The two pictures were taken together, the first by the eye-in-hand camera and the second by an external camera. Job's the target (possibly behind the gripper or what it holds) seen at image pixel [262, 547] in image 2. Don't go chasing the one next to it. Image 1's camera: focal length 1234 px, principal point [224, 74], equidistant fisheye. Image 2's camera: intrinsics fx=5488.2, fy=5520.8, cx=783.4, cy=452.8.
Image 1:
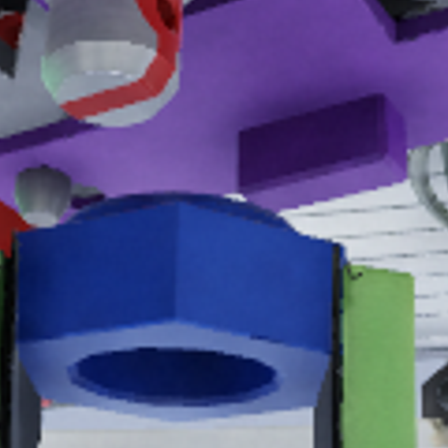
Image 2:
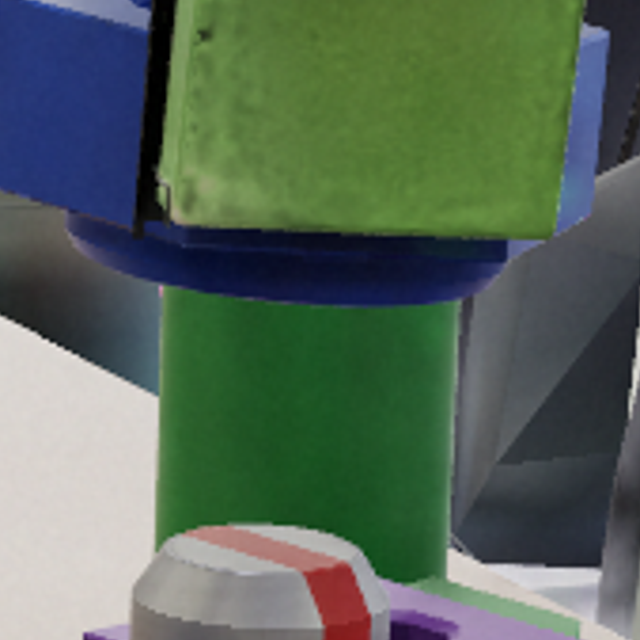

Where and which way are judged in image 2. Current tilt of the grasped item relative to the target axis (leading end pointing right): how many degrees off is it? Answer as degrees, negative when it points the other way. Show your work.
Leading end at [284, 263]
10 mm back along its center line: [298, 105]
If it were straight, that would be at [291, 105]
The difference has a component of 7.7 px right
At about 16.09 px/mm, that's 7.7 / 16.09 = 0.5 mm
Its rear end leans asin(0.5 / 10) = 3° that way, so its leading end points left
Final answer: -3

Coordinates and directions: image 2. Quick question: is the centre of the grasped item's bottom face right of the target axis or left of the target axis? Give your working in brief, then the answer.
Leading end at [284, 263], target at [262, 547]
Gap along the axis ≈ 16.0 mm
Pushed straight on, it lands at [274, 511]
Its miss has a component of 11.2 px right
Scale that way ≈ 16.03 px/mm
Offset = 11.2 / 16.03 = 0.7 mm
Final answer: right

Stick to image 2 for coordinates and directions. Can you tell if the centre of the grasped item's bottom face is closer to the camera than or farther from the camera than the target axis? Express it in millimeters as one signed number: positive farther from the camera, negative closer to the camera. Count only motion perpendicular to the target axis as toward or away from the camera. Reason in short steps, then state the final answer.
Image 2: leading end at [284, 263], target at [262, 547]
Image 1: leading end at [180, 239], target at [108, 100]
Let g be the gap along the axis, d the offset away from image 2's camera, and s the offset to the right in image 2
s ≈ 0.7 mm
In image 2 it looks 17.8 mm out along the axis: 0.97 g + 0.25 d = 17.8
In image 1 it looks 9.1 mm across the axis (right is positive): 0.99 d - 0.12 s = 9.1
Solving: g = 16.0 mm, d = 9.3 mm
Final answer: 9.3
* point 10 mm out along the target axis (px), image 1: [102, 177]
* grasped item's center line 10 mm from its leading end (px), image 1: [177, 325]
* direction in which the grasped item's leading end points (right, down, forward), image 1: [0.02, -0.87, 0.50]
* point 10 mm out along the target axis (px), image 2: [268, 388]
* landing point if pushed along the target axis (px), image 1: [185, 114]

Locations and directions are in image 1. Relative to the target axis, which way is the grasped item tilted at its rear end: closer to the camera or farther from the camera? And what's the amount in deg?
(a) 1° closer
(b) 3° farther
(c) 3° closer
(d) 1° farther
b
